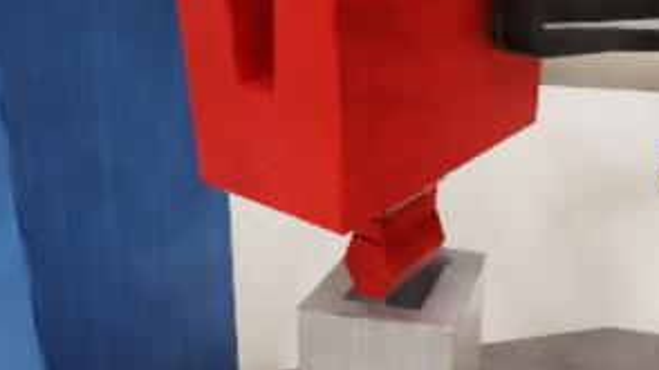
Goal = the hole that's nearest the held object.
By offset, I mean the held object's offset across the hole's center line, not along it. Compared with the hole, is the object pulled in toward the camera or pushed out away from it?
Pulled in

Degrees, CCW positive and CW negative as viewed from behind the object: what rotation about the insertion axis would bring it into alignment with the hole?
20°

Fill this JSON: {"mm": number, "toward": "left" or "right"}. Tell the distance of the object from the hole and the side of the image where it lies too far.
{"mm": 0.8, "toward": "left"}

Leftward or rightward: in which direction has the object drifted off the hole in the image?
Leftward

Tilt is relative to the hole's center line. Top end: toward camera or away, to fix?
away

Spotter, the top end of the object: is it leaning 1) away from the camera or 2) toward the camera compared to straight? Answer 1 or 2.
2

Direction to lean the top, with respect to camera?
Away from the camera.

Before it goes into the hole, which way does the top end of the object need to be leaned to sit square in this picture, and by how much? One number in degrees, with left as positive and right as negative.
-2°

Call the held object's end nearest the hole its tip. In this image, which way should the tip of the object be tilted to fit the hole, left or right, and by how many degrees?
Left, 2 degrees
